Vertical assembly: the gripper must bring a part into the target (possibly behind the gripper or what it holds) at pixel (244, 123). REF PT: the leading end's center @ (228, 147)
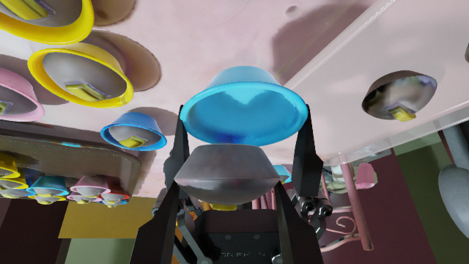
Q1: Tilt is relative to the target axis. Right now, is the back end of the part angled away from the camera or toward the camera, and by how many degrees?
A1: Away from the camera, 15.9 degrees
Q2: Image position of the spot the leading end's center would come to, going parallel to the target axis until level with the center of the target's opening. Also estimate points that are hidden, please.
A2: (228, 129)
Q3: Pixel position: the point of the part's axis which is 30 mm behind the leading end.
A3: (228, 198)
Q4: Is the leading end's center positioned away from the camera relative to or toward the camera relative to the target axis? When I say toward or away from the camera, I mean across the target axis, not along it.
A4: Away
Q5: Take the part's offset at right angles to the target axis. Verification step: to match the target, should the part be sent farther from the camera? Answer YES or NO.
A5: NO
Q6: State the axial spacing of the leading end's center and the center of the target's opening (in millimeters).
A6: 12.6 mm
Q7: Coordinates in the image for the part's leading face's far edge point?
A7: (230, 151)
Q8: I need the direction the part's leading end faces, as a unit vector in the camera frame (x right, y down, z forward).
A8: [0.01, -0.98, 0.19]
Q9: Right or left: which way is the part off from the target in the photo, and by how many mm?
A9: Left, 9.9 mm
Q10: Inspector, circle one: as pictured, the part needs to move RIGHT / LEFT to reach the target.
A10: Right
